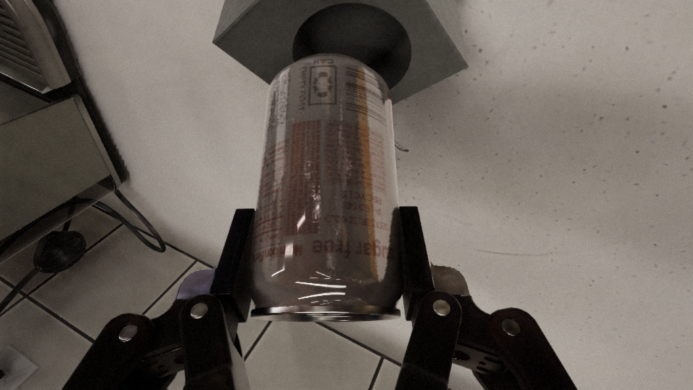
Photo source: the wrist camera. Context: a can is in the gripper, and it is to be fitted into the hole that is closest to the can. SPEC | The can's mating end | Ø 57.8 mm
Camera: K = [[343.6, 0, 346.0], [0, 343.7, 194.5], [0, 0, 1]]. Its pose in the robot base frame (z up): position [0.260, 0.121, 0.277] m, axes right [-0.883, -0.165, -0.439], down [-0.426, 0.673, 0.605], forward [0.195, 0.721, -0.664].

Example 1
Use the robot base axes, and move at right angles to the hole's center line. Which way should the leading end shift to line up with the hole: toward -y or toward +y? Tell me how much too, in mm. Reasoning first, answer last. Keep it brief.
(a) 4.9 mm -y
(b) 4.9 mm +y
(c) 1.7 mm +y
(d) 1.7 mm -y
Move to the right ≈ 10.0 mm, along [-0.90, -0.11, -0.43]
Move further from the camera ≈ -4.0 mm, along [0.02, 0.96, -0.29]
y: 10.0 × -0.11 + -4.0 × 0.96 = -4.9 mm
Answer: a
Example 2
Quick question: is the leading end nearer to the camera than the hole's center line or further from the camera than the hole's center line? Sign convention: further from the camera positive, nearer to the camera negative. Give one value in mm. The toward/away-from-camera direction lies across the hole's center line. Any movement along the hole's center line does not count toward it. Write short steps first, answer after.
Leading end at (329, 88), hole at (351, 59)
Gap along the axis ≈ 16.7 mm
Pushed straight in, it lands at (331, 64)
Its miss has a component of 6.3 px further from the camera
Scale that way ≈ 1.6 px/mm
Offset = 6.3 / 1.6 = 3.9 mm
Answer: 3.9
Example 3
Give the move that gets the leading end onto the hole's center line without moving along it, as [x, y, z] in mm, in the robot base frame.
[-9.1, -4.9, -3.2]
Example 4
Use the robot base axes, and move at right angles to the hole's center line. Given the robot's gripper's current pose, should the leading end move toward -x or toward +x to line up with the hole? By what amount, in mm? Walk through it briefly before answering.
Move to the right ≈ 10.0 mm, along [-0.90, -0.11, -0.43]
Move further from the camera ≈ -4.0 mm, along [0.02, 0.96, -0.29]
x: 10.0 × -0.9 + -4.0 × 0.02 = -9.1 mm
Answer: -x, 9.1 mm
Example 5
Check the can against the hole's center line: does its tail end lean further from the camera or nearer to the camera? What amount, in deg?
Further, 4 deg
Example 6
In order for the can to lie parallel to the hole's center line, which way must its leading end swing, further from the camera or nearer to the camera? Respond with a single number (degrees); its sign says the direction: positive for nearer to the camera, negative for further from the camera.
-4
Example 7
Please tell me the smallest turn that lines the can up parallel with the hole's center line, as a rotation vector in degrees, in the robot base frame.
[4, 3, 1]
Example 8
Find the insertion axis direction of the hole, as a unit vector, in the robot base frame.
[0.44, -0.27, -0.85]
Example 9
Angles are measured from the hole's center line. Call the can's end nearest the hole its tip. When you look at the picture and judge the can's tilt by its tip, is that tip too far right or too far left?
The tip is too far left.
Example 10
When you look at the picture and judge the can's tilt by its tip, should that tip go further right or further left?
The tip should go further right.
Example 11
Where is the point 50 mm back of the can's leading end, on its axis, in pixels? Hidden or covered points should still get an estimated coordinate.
(328, 182)
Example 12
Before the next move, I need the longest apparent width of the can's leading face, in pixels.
98 px
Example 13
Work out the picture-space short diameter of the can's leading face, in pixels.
66 px
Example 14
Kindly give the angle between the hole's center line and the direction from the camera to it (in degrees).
41 deg
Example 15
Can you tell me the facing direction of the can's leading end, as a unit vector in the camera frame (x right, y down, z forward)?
[-0.01, -0.92, 0.39]
